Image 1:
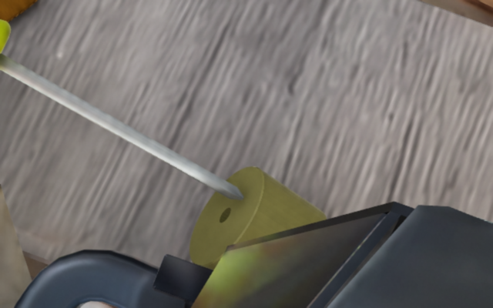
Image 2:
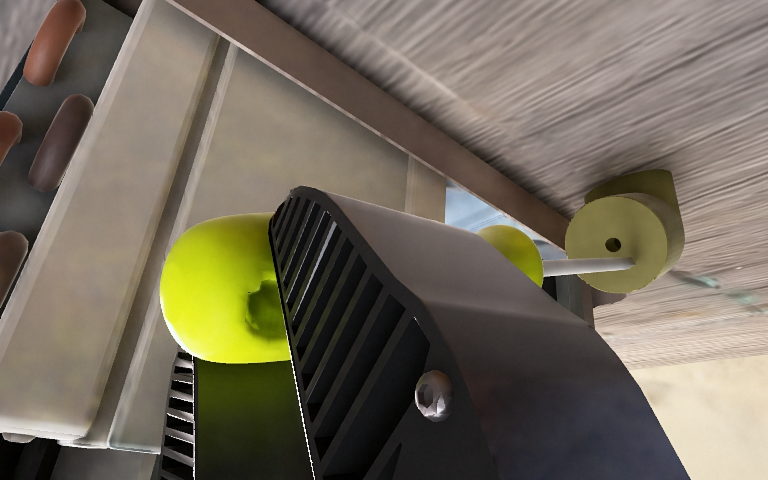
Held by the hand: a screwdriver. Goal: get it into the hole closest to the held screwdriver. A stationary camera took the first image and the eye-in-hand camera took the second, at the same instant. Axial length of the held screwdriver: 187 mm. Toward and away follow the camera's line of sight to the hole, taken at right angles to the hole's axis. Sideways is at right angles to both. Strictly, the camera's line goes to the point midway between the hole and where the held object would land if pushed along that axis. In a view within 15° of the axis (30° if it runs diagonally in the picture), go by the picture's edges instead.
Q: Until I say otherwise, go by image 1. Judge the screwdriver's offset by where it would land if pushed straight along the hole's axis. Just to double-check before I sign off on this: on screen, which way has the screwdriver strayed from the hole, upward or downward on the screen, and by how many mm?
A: Upward, 8.4 mm
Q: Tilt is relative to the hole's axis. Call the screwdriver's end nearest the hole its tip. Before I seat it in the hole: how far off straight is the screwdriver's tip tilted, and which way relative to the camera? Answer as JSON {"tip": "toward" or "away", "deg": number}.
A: {"tip": "toward", "deg": 6}
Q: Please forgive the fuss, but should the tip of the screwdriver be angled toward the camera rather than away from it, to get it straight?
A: No
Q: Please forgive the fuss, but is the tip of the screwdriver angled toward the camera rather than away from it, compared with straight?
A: Yes
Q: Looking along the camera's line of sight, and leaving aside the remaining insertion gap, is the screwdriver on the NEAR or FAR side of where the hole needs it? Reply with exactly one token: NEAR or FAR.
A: NEAR
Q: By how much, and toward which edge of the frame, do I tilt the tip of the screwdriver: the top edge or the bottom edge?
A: 4° toward the bottom edge
